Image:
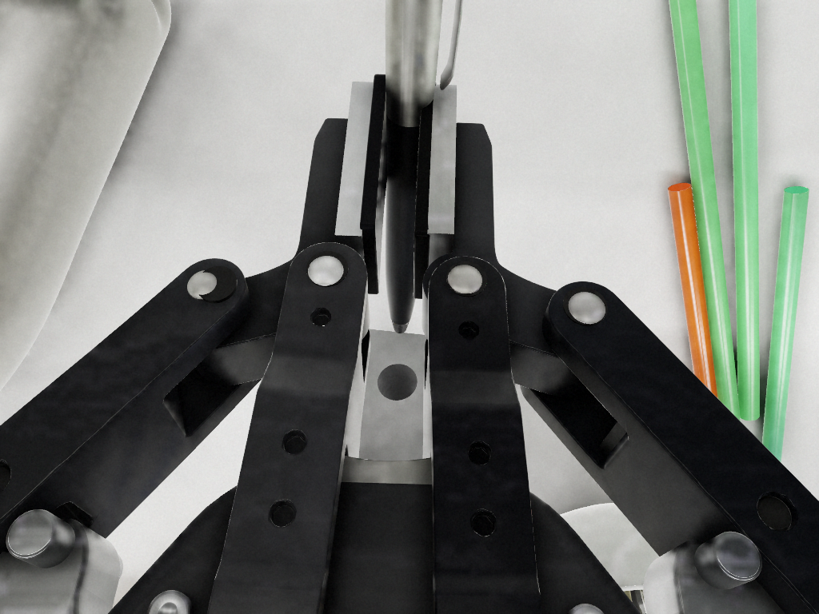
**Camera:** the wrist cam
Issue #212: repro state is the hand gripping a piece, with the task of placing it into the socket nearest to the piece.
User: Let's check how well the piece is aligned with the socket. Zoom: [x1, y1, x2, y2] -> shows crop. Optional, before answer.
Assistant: [290, 270, 480, 460]
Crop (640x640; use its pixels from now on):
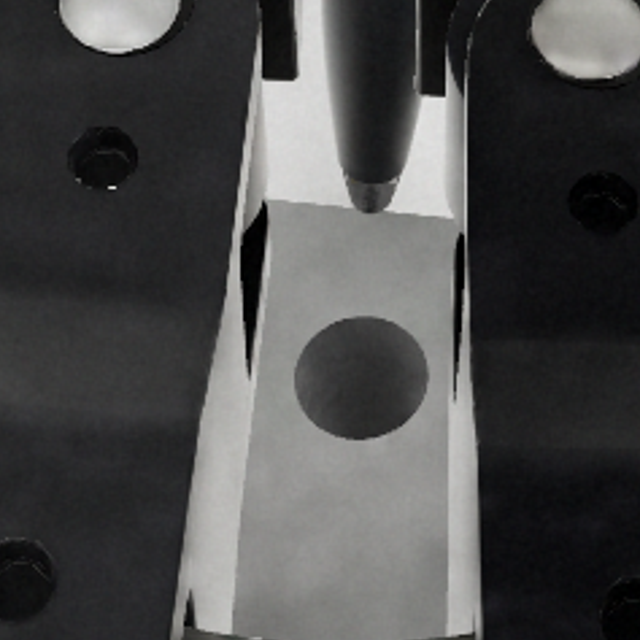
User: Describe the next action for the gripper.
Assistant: Tilt the piece's tail end 7° to the left and 3° toward the viewer, pivoting on its leading end. Shift the piece 0.0038 m to the left and 0.0057 m toward the viewer. Then guide it straight in.
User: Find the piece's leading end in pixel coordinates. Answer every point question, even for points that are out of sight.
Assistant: (370, 199)
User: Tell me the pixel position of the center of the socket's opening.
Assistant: (361, 377)
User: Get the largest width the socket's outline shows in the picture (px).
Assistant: 135
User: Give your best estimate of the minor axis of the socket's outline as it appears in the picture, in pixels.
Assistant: 122
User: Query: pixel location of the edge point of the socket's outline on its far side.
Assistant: (350, 317)
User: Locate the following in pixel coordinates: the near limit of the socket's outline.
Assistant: (372, 438)
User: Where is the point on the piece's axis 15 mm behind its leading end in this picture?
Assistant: (375, 96)
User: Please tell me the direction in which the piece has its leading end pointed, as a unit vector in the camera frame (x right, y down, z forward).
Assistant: [-0.03, 0.57, 0.82]
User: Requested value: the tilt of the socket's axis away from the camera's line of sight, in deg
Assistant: 25
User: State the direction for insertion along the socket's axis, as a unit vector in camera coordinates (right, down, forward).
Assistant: [0.07, 0.51, 0.86]
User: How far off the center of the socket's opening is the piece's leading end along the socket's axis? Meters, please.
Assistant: 0.0220 m
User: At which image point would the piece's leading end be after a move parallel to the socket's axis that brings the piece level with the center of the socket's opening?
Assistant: (390, 313)
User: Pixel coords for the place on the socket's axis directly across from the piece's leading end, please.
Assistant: (338, 267)
